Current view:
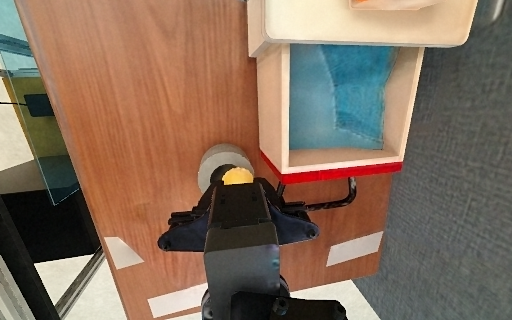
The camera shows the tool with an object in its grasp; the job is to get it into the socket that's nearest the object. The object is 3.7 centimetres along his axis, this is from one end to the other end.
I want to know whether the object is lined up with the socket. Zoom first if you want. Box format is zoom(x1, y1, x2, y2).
zoom(180, 140, 280, 240)
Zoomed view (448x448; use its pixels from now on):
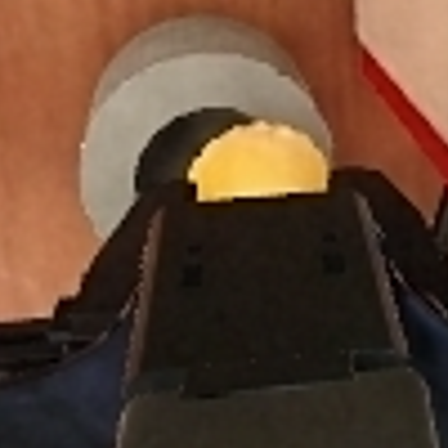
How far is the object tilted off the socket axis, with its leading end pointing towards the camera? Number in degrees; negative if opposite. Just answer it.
3.6
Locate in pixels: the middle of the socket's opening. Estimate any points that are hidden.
(210, 176)
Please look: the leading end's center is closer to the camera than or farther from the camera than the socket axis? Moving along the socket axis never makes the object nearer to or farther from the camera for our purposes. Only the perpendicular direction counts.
farther
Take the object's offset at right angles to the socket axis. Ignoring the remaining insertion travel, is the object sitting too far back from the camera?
Yes.
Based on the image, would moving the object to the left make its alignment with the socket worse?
No
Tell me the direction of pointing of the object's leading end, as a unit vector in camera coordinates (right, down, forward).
[-0.12, -0.37, 0.92]
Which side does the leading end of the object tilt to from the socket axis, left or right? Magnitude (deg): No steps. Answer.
right, 4.0°
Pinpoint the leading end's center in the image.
(258, 182)
